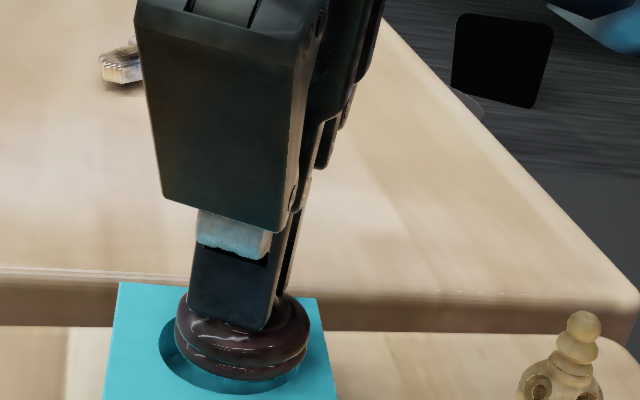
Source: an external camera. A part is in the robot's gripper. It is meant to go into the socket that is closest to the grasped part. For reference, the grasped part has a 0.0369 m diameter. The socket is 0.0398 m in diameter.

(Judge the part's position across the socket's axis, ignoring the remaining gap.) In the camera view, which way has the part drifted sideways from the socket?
To the right
